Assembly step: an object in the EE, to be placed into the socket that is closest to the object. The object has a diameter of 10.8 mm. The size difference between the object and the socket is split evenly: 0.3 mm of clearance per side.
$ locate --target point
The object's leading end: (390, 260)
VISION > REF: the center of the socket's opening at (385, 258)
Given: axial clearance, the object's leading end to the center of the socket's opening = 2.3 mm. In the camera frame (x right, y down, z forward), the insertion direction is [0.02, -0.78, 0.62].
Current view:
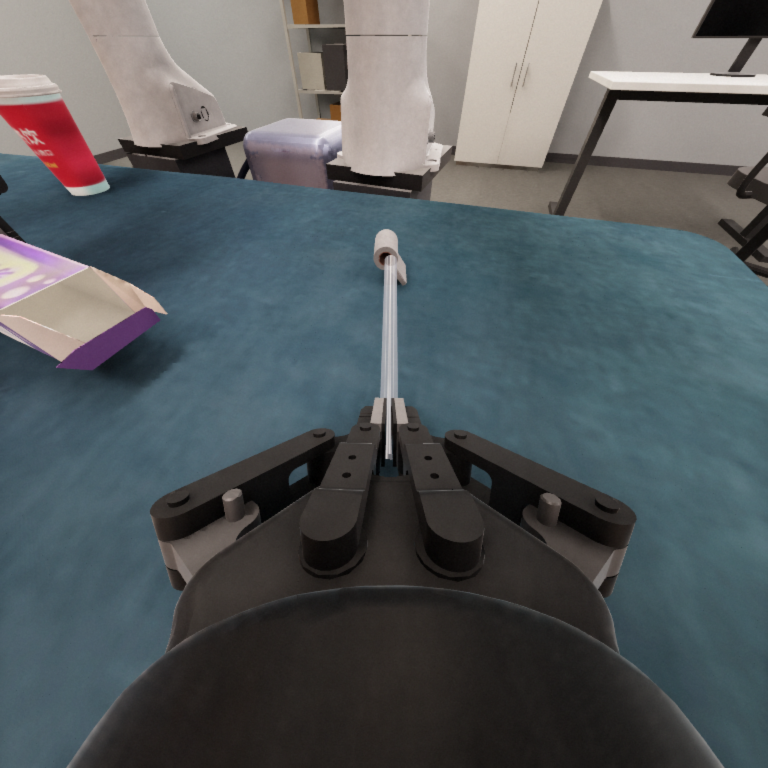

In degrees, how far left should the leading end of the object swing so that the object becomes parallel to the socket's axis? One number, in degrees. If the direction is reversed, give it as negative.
0
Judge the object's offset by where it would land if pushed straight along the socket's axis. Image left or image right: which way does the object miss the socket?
Image right
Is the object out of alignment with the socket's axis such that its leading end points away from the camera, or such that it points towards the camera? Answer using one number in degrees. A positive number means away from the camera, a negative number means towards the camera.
-5
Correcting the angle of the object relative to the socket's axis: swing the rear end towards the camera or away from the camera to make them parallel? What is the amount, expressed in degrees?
5 degrees towards
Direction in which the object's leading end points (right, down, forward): [0.02, -0.84, 0.55]
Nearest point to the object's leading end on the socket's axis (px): (385, 260)
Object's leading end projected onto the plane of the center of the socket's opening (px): (390, 259)
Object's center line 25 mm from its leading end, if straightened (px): (390, 275)
